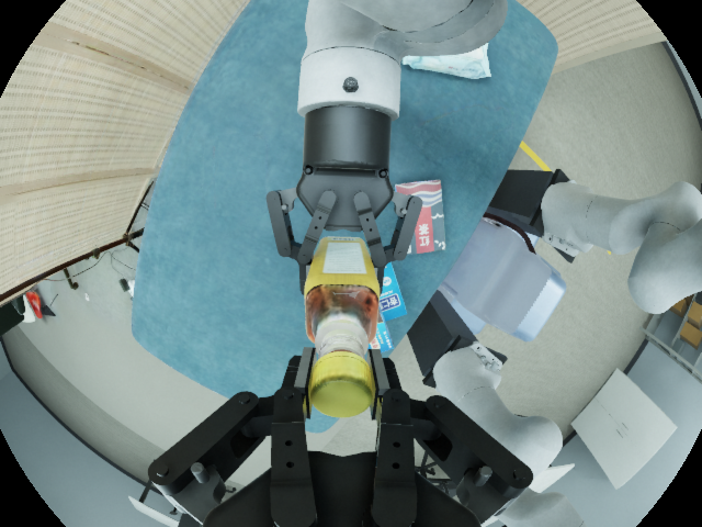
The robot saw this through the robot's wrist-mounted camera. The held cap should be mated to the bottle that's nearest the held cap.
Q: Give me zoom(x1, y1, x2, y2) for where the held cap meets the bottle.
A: zoom(290, 310, 400, 420)
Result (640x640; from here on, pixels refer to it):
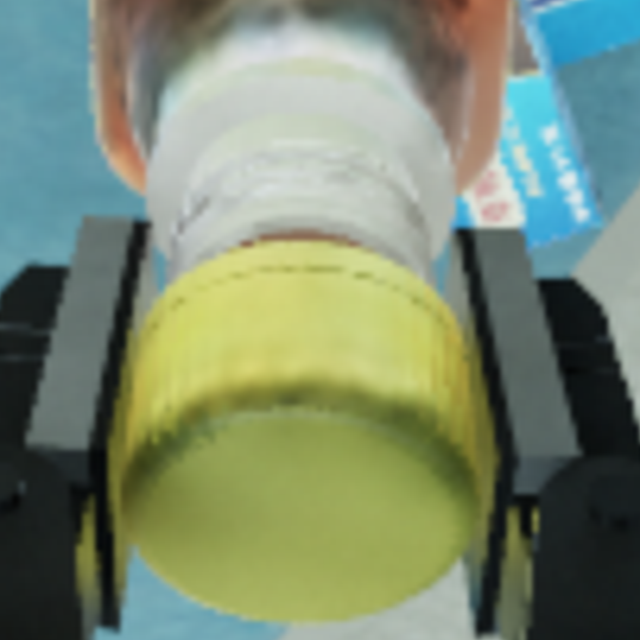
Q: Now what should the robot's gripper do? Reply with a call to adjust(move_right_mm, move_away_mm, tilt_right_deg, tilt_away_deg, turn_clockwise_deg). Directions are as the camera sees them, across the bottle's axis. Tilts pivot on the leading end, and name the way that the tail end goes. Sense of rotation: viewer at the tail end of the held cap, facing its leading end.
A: adjust(0.0, 0.0, 0, -2, 0)
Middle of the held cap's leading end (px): (300, 360)
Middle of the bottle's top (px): (300, 316)
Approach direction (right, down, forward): [-0.03, -0.31, 0.95]
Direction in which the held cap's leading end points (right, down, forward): [-0.03, -0.35, 0.94]
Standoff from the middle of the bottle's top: 6.5 mm
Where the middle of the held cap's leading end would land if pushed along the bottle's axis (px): (300, 317)
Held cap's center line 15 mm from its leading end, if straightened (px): (300, 471)
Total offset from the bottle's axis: 0.0 mm
